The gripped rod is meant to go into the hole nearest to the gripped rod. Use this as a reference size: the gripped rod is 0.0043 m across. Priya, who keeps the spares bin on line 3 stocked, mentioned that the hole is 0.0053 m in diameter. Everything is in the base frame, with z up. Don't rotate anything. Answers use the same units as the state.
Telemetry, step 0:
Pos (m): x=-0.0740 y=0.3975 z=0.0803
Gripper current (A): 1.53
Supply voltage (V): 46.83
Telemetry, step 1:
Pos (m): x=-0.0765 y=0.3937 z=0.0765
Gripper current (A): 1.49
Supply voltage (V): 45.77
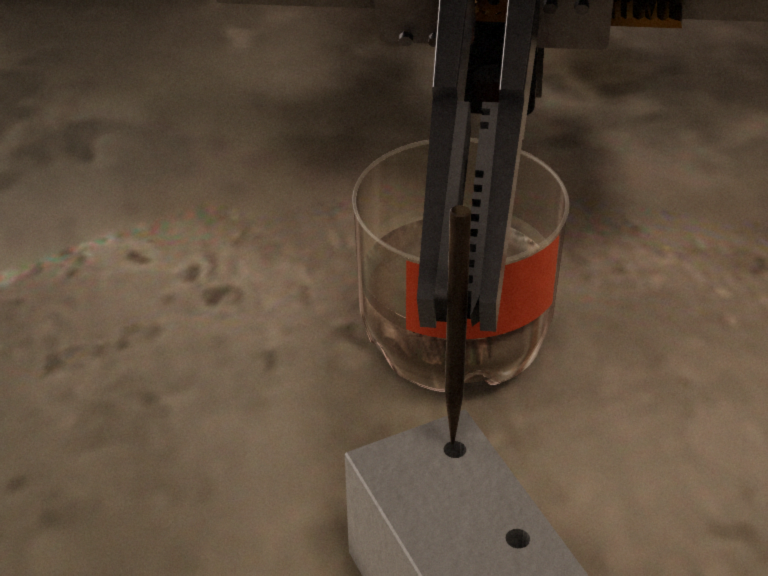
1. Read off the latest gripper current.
1.49 A

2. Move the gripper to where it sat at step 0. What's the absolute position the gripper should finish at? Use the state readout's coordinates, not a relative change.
x=-0.0740 y=0.3975 z=0.0803

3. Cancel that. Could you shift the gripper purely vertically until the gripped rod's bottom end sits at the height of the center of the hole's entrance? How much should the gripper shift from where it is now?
x=0.0000 y=0.0000 z=-0.0003

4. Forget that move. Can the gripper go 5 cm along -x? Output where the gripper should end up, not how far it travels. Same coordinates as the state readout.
x=-0.1265 y=0.3937 z=0.0765
